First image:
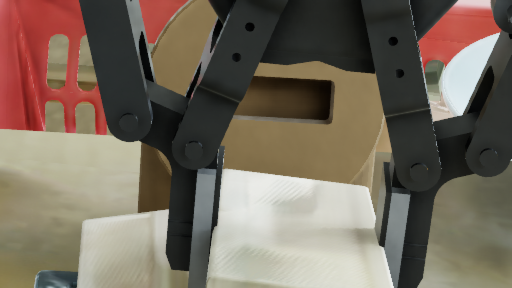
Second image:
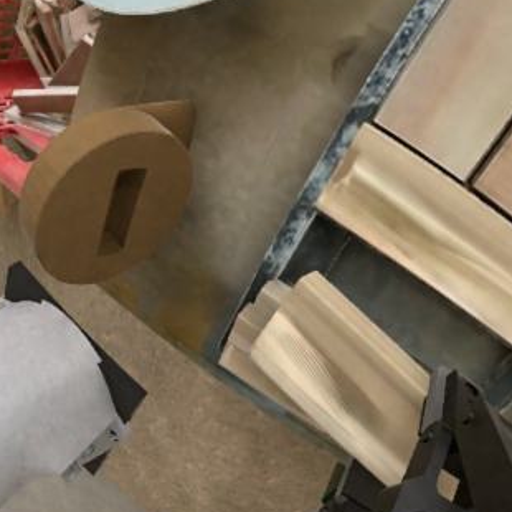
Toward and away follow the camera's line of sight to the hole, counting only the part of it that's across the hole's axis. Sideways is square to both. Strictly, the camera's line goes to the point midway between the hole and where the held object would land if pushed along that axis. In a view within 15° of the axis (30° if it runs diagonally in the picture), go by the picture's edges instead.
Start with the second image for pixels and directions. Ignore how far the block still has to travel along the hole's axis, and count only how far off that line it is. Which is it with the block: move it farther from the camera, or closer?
Move it closer to the camera, 13.2 mm.
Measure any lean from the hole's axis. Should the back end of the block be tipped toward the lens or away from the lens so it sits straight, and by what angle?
Toward the lens, 4°
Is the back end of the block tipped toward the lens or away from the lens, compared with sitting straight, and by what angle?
Away from the lens, 4°
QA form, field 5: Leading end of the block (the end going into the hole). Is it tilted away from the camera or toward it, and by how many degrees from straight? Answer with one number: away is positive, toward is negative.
-4°
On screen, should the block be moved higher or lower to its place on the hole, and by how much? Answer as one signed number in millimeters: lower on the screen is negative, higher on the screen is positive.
-20.6 mm
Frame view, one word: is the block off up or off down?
up
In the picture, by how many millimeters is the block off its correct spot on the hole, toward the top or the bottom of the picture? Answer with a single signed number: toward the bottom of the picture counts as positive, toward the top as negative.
-20.6 mm
